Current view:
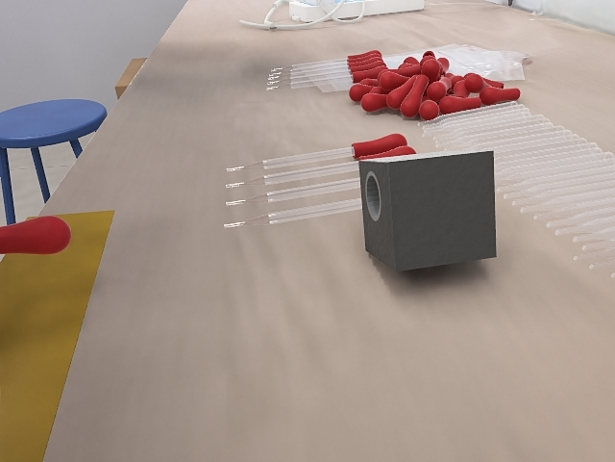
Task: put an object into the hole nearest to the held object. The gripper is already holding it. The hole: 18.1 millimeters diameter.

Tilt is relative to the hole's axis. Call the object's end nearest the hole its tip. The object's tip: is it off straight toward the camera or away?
Away, by 13°.
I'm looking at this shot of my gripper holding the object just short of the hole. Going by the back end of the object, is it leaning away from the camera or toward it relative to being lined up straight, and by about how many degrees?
Toward the camera, 13°
